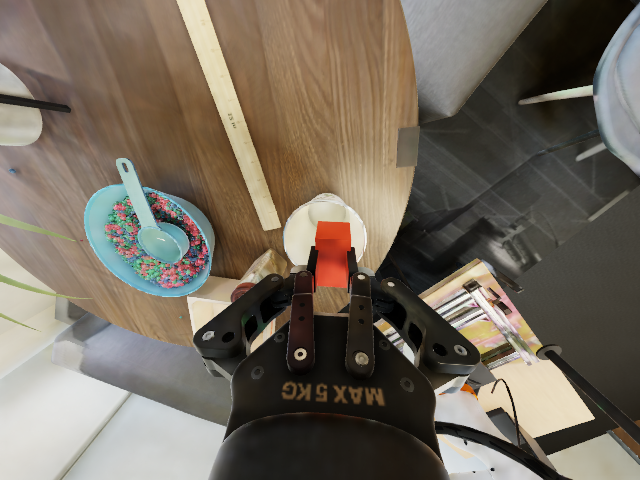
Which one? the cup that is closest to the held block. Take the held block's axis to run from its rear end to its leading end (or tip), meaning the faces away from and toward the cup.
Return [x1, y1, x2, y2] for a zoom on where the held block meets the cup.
[230, 160, 410, 340]
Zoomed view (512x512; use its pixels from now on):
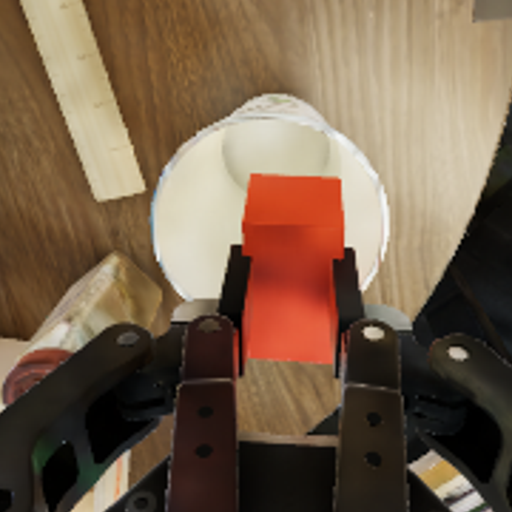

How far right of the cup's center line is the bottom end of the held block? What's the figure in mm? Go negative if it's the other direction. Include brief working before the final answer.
Leading end at (294, 244), cup at (268, 231)
Gap along the axis ≈ 9.1 mm
Pushed straight in, it lands at (293, 233)
Its miss has a component of 25.8 px right
Scale that way ≈ 2.72 px/mm
Offset = 25.8 / 2.72 = 9.5 mm
Final answer: 9.5

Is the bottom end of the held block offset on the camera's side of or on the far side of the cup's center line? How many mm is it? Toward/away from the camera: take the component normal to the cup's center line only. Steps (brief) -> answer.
Leading end at (294, 244), cup at (268, 231)
Gap along the axis ≈ 9.1 mm
Pushed straight in, it lands at (293, 233)
Its miss has a component of 1.2 px away from the camera
Scale that way ≈ 2.48 px/mm
Offset = 1.2 / 2.48 = 0.5 mm
Final answer: Far side, 0.5 mm

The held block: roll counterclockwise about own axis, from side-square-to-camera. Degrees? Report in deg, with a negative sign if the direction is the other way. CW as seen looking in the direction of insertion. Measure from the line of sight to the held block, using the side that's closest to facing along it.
1

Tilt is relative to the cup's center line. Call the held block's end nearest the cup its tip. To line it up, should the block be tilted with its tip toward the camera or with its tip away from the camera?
Tilt it 11° with its tip away from the camera.

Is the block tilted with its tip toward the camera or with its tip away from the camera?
It's tilted 11° with its tip toward the camera.
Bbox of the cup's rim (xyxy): [157, 120, 382, 326]
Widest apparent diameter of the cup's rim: 226 px
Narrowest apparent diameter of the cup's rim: 205 px
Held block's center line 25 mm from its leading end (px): (292, 291)
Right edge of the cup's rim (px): (382, 236)
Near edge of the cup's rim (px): (272, 118)
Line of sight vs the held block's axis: 37°
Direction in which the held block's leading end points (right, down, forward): [0.07, -0.57, 0.82]
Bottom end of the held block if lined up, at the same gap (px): (267, 242)
